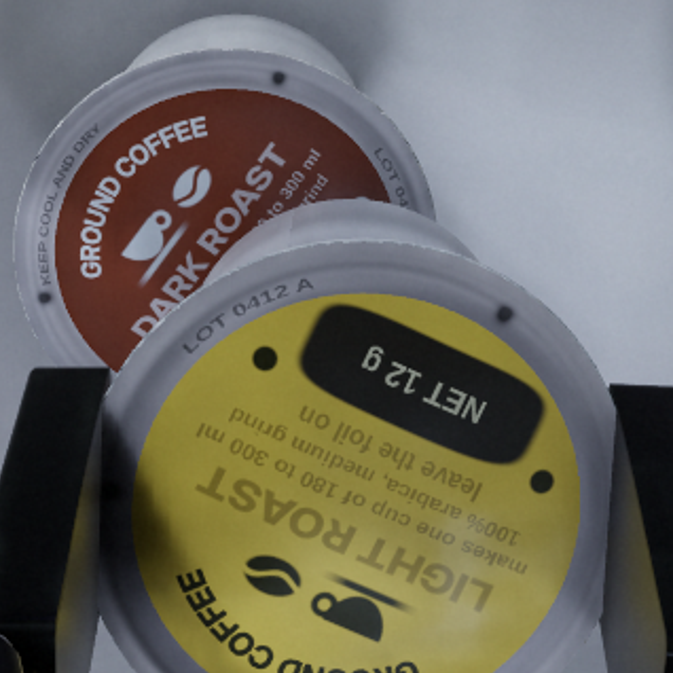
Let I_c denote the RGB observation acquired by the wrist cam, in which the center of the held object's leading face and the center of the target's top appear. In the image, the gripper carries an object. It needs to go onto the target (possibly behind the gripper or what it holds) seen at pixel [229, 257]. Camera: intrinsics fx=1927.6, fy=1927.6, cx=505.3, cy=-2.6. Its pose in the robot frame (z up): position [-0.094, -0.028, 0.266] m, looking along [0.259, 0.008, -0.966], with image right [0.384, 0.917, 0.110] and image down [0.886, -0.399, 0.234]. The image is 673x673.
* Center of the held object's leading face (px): (347, 354)
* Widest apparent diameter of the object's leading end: 327 px
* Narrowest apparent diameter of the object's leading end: 311 px
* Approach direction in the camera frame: [-0.11, -0.23, 0.97]
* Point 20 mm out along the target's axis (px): (223, 324)
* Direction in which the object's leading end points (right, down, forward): [-0.10, -0.13, 0.99]
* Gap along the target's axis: 13.6 mm
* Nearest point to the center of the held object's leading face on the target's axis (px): (225, 301)
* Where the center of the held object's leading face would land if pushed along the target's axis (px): (344, 308)
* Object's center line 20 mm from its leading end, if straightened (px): (353, 434)
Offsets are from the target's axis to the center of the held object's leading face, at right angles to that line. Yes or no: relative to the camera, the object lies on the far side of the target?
Yes
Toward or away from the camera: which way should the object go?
Toward the camera
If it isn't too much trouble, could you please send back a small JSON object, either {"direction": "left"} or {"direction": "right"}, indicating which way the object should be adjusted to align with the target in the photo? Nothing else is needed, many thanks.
{"direction": "left"}
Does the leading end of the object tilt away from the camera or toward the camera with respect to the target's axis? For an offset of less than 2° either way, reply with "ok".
Away
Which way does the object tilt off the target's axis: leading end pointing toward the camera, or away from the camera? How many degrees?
Away, 6°
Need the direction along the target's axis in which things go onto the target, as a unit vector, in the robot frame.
[0.00, 0.00, -1.00]
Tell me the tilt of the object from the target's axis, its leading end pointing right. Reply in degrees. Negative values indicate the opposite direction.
1
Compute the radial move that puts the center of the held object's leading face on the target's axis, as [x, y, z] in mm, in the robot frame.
[-11.8, -9.8, 0.0]
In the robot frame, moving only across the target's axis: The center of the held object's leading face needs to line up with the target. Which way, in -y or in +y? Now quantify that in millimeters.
-y, 9.8 mm
